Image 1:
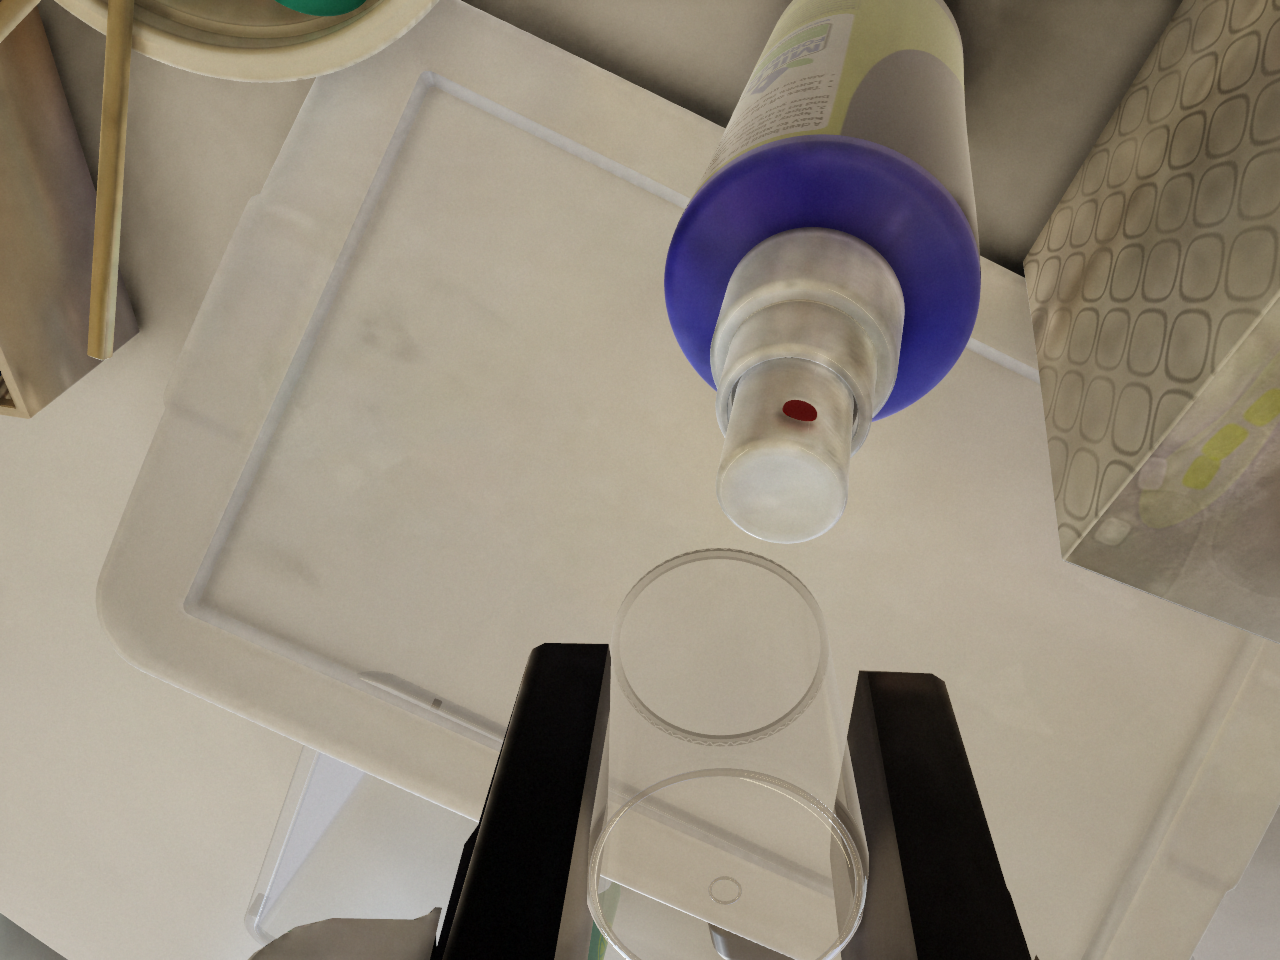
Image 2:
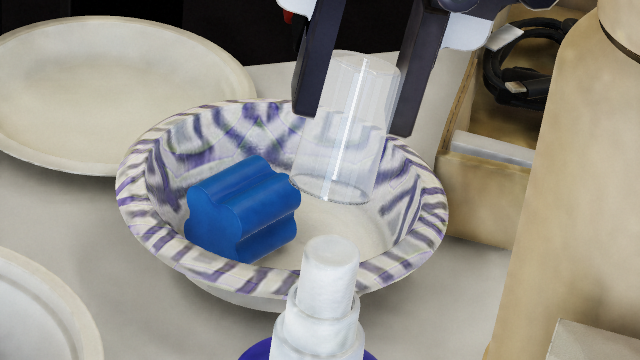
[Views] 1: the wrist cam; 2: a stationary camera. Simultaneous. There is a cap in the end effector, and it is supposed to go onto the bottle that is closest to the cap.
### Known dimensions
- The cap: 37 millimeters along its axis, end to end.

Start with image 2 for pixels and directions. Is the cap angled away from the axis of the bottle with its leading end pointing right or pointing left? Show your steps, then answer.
Leading end at [329, 189]
30 mm back along its center line: [357, 85]
If it were straight, that would be at [341, 97]
The difference has a component of 14.2 px right
At about 3.77 px/mm, that's 14.2 / 3.77 = 3.8 mm
Its rear end leans asin(3.8 / 30) = 7° that way, so its leading end points left
So: Left

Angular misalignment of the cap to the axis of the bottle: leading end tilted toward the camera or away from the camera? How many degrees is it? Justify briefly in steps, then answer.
If it were straight, the cap would be seen about 55° from end-on
It's seen about 74° from end-on
Its rear end leans 74 - 55 = 19° away from the camera, so its leading end points toward the camera
So: Toward, 19 degrees

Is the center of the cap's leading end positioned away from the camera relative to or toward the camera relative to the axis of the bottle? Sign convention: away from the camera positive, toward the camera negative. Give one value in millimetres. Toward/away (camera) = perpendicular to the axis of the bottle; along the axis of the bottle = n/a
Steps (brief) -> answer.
Image 2: leading end at [329, 189], bottle at [332, 250]
Image 1: leading end at [719, 648], bottle at [779, 496]
Let g be the gap along the axis, d the offset away from image 2's camera, and s the offset to the right in image 2
s ≈ -3.1 mm
In image 2 it looks 16.3 mm out along the axis: 0.79 g + 0.61 d = 16.3
In image 1 it looks 17.1 mm out along the axis: 0.61 g - 0.79 d + 0.01 s = 17.1
Solving: g = 23.4 mm, d = -3.6 mm
So: -3.6
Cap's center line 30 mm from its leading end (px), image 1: [723, 829]
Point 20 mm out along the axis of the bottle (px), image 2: [340, 193]
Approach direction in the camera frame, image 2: [-0.10, 0.81, 0.58]
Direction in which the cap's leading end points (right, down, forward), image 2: [-0.25, 0.93, 0.27]
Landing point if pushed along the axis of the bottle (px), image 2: [320, 256]
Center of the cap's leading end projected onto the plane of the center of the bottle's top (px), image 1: [749, 514]
